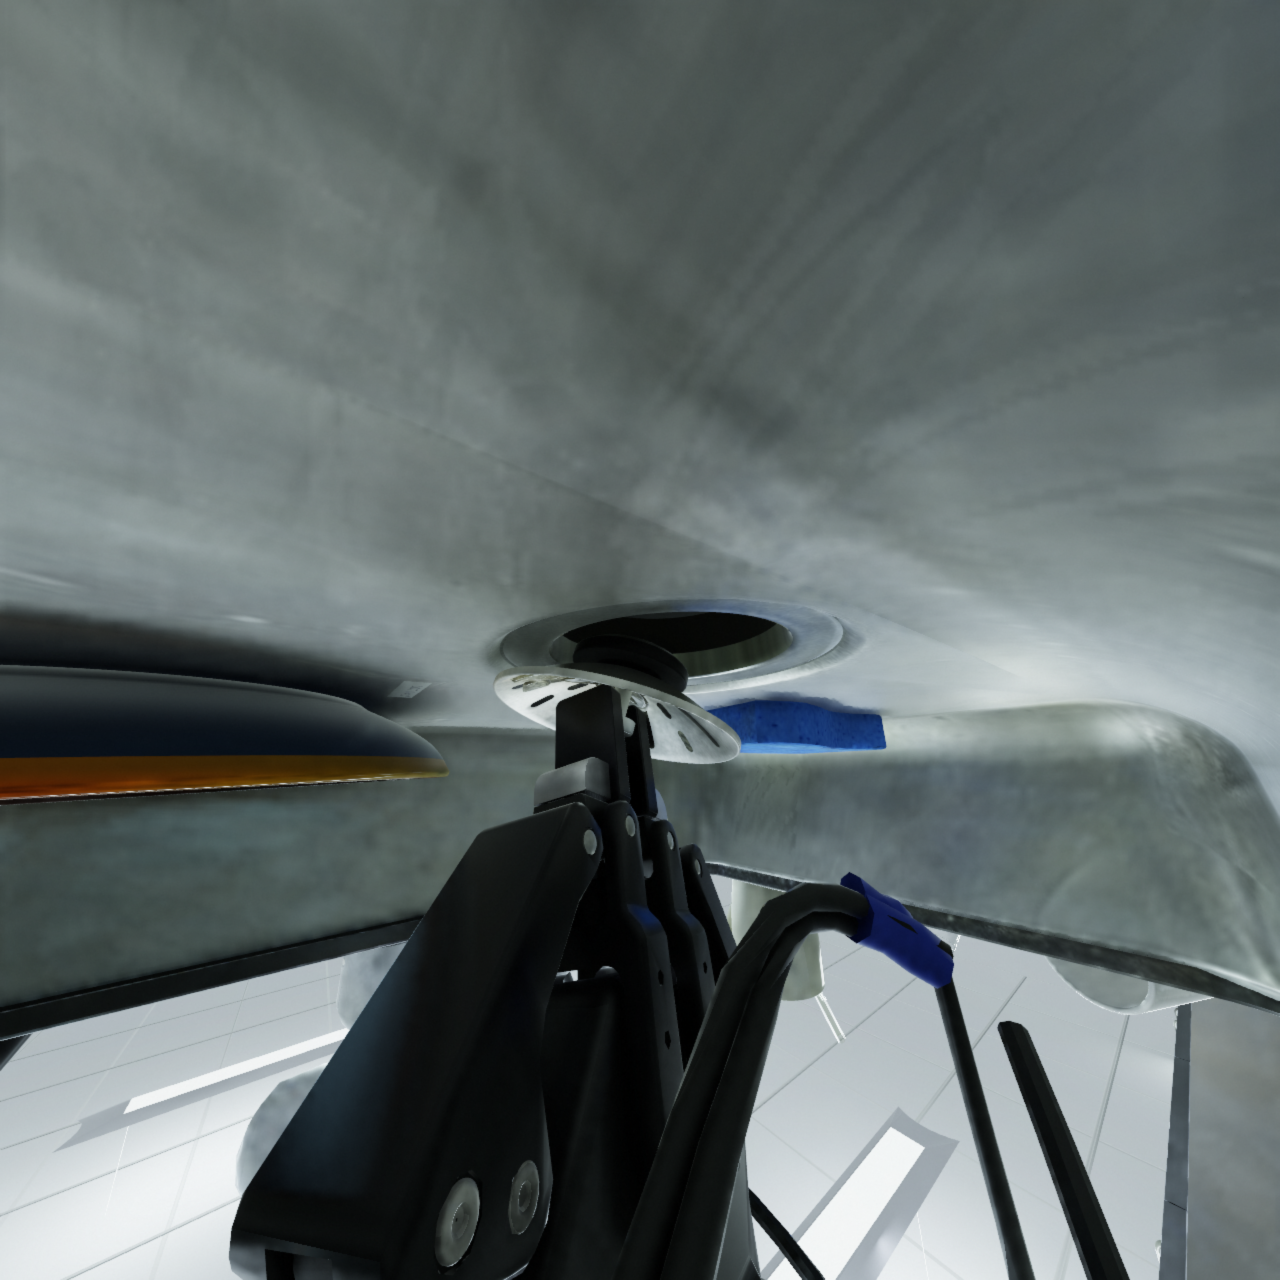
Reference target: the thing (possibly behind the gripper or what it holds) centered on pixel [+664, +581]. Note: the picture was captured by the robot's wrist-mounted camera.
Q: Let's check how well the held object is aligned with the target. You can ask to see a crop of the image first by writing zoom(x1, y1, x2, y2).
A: zoom(370, 240, 910, 780)
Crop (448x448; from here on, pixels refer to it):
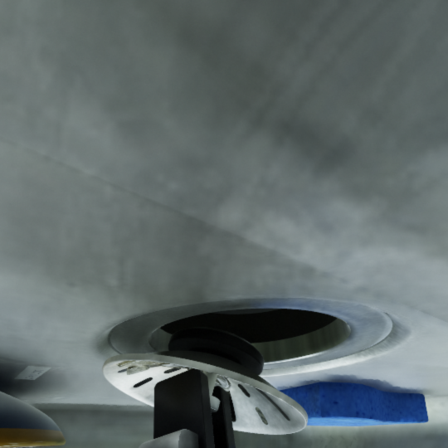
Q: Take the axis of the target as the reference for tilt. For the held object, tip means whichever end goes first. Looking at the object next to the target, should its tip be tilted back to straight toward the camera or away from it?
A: Its tip should be tilted back toward the camera.
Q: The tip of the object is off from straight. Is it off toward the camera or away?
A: away
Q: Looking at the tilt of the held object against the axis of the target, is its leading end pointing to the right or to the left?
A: Right
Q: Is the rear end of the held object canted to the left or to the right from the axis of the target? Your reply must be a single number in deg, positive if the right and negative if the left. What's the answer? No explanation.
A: -15.1
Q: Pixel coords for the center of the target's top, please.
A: [244, 282]
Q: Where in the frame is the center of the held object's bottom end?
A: [218, 346]
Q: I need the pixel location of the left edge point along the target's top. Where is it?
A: [155, 286]
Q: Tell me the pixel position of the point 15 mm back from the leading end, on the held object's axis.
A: [209, 378]
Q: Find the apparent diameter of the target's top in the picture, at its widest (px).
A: 184 px
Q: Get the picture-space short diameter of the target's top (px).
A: 81 px
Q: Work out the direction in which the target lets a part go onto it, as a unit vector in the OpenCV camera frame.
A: [-0.03, -0.95, 0.30]
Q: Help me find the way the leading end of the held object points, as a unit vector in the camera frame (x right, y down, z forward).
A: [0.24, -0.87, 0.43]
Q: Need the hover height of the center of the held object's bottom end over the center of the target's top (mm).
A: 30.4 mm
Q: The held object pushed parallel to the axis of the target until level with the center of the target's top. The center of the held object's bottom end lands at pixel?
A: [216, 283]
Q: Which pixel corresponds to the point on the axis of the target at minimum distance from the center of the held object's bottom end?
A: [248, 345]
